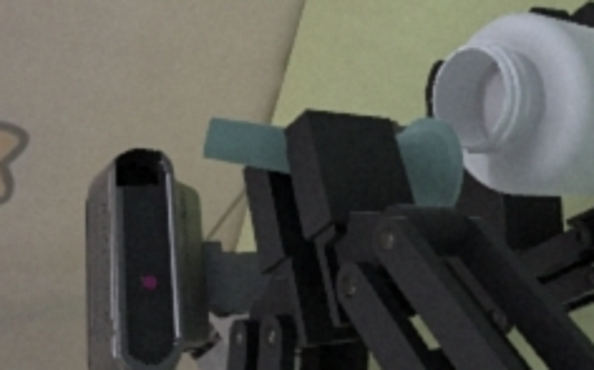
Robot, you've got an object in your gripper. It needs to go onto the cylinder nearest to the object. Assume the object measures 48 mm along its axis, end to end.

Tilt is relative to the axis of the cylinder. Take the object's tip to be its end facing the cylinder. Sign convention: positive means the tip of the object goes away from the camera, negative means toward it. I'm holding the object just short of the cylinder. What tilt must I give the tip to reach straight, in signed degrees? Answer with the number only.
4
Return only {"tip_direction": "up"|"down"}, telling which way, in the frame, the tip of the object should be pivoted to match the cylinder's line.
{"tip_direction": "up"}
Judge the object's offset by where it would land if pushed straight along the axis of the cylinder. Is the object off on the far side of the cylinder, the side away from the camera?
No
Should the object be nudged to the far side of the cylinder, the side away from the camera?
Yes
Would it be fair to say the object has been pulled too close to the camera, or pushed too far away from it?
pulled
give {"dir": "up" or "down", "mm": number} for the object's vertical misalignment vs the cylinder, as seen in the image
{"dir": "down", "mm": 17}
